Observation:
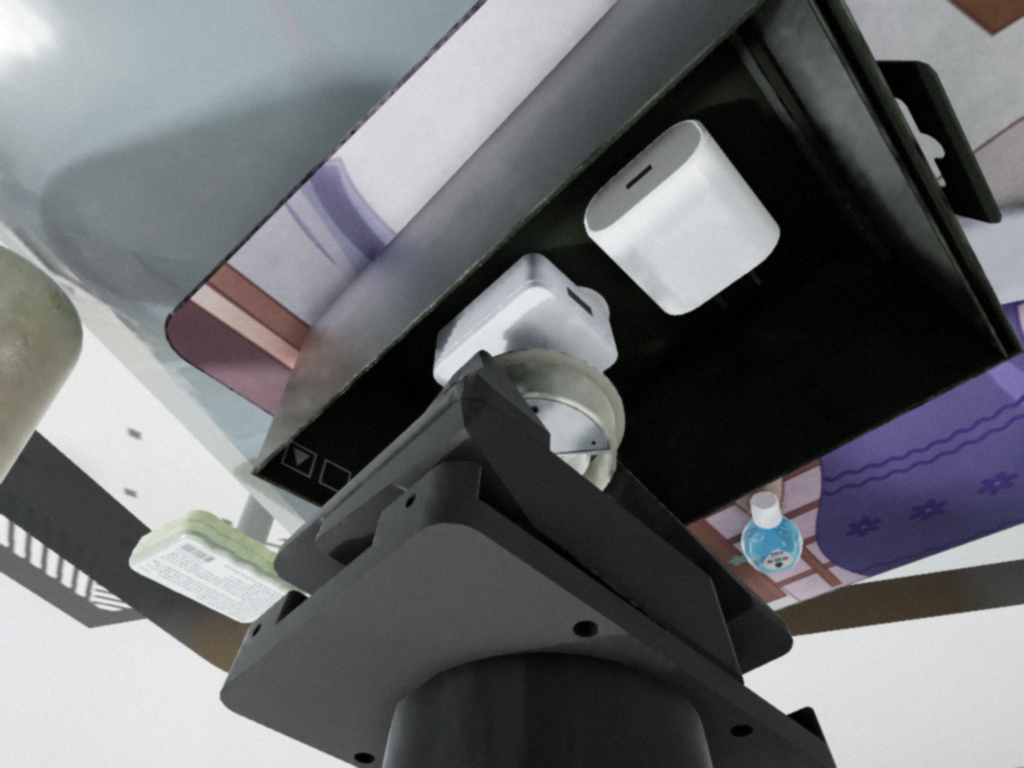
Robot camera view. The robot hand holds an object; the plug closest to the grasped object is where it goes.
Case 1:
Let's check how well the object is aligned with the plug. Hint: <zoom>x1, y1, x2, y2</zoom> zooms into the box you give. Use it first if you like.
<zoom>330, 170, 740, 580</zoom>
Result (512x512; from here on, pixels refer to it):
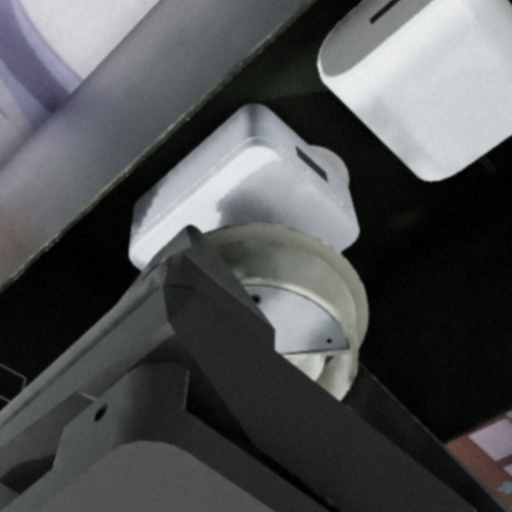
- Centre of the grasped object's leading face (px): [258, 313]
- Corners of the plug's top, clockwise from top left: [118, 257], [259, 136], [369, 233], [230, 333]
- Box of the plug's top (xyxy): [118, 136, 369, 333]
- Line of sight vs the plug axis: 40°
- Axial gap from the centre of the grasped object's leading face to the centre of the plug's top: 21.1 mm
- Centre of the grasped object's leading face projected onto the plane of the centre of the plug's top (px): [253, 261]
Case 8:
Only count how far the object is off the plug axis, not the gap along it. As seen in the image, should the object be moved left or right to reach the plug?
Left
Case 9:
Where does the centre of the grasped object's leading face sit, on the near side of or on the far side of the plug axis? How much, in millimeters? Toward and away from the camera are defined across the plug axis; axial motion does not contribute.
5.9 mm to the far side
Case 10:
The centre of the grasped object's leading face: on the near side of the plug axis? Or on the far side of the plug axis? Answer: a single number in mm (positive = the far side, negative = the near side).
5.9
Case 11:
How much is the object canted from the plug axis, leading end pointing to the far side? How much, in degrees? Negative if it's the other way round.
6
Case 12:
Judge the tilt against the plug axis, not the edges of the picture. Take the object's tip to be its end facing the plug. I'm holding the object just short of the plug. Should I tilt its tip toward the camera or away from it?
Toward the camera.
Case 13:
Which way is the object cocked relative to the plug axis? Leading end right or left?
Right
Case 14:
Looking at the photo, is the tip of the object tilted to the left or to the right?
To the right.
